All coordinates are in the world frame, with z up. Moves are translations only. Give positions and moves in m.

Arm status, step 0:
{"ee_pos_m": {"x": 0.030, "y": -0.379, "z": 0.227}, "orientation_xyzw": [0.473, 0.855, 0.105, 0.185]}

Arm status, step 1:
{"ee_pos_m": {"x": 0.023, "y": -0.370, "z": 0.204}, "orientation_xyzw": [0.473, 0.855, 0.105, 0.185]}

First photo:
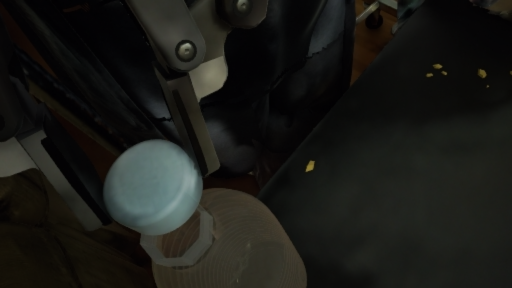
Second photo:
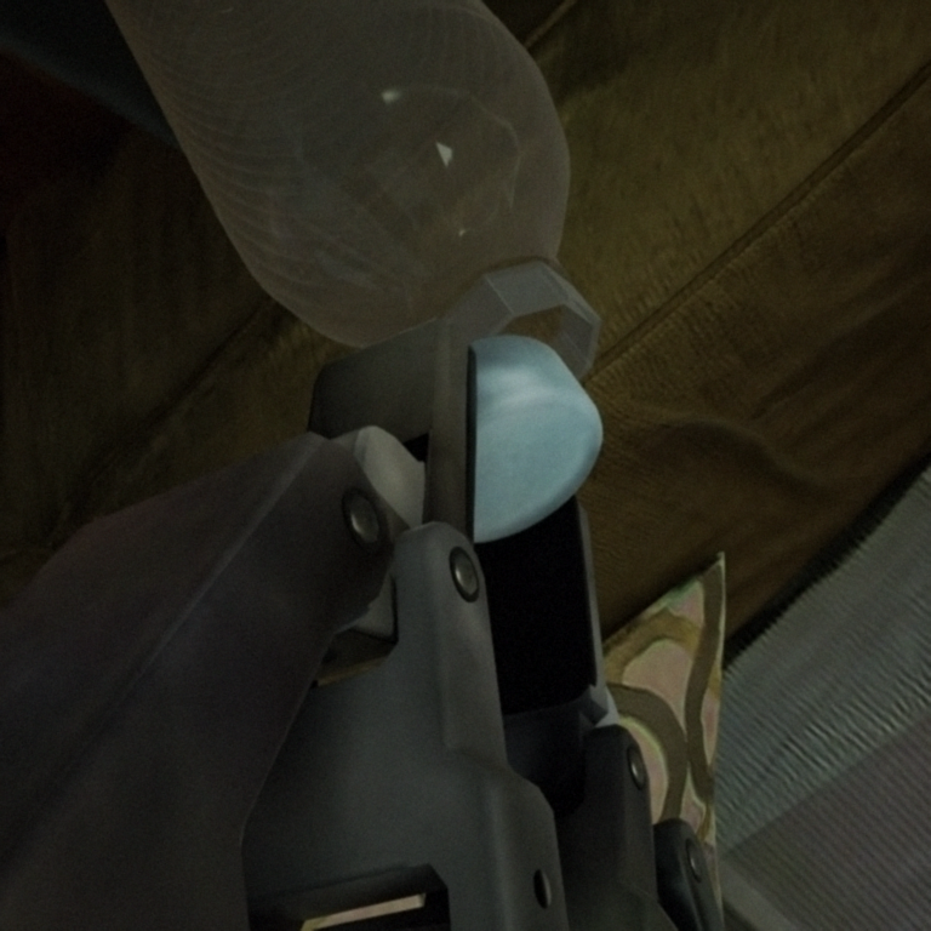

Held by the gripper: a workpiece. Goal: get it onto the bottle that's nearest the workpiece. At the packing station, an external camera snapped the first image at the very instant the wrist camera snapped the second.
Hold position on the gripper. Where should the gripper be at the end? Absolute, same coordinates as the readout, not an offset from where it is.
{"x": 0.023, "y": -0.370, "z": 0.204}
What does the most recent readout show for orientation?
[0.473, 0.855, 0.105, 0.185]
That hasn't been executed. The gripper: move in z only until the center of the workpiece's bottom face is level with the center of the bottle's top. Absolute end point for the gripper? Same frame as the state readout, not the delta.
{"x": 0.023, "y": -0.370, "z": 0.200}
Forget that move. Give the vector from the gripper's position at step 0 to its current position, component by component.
{"x": -0.007, "y": 0.009, "z": -0.023}
